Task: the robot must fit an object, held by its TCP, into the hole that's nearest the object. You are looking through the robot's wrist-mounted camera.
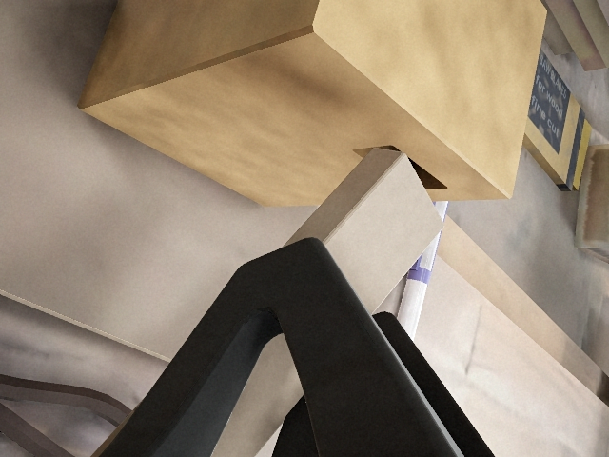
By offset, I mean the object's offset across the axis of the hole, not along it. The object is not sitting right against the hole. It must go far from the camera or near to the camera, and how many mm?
Far from the camera, by 13 mm.
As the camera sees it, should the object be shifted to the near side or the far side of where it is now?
the far side
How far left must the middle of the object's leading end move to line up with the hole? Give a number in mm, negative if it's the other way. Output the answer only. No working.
2
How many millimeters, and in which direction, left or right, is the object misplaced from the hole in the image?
2 mm, right
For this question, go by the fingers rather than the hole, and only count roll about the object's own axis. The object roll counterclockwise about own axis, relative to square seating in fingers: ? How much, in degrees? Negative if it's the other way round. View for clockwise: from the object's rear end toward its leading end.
1
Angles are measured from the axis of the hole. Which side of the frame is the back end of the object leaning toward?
Left
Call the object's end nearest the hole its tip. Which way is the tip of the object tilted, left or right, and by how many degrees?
Right, 25 degrees
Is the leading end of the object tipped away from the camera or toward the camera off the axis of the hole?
away
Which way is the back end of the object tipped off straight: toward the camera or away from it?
The back end is tipped toward the camera.
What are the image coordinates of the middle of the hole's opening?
(401, 169)
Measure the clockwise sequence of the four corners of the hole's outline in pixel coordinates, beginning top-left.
(350, 149), (392, 144), (449, 188), (408, 190)
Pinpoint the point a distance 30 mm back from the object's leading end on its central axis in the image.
(299, 314)
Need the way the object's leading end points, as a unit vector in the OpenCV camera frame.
[0.65, -0.71, 0.27]
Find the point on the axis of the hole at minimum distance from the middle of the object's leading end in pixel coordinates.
(392, 205)
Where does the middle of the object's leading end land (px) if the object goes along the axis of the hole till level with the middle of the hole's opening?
(419, 146)
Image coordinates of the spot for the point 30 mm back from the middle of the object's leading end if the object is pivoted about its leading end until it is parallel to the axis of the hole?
(371, 354)
